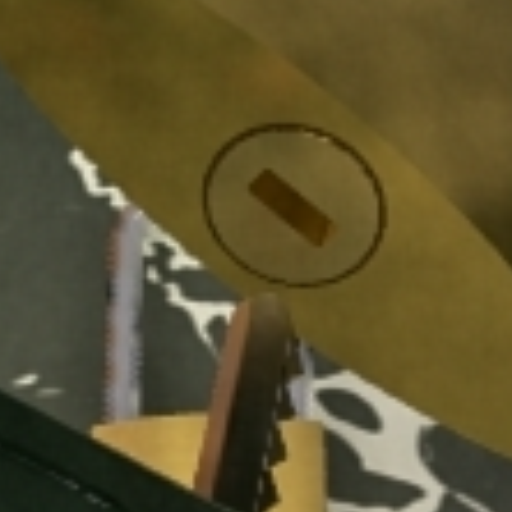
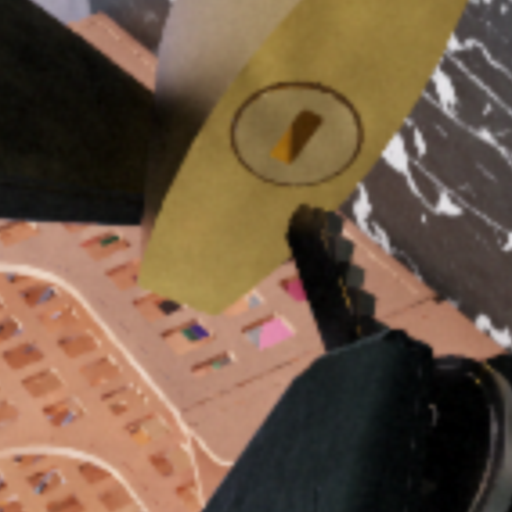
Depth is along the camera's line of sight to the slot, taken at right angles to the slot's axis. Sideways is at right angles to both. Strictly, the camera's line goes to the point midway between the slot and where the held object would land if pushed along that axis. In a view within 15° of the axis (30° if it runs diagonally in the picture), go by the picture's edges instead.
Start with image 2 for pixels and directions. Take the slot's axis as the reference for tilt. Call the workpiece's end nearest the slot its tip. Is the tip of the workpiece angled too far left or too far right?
Too far left
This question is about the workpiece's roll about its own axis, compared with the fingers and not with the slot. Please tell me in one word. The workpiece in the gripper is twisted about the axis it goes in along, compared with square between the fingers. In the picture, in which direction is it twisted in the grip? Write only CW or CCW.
CW
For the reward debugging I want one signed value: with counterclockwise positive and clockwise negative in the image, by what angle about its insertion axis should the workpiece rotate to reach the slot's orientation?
10°
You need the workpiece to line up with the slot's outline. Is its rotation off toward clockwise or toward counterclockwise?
It's off toward clockwise.
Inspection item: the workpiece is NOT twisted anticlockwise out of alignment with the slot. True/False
True
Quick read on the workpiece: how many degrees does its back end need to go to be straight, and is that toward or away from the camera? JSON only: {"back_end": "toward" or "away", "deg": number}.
{"back_end": "away", "deg": 4}
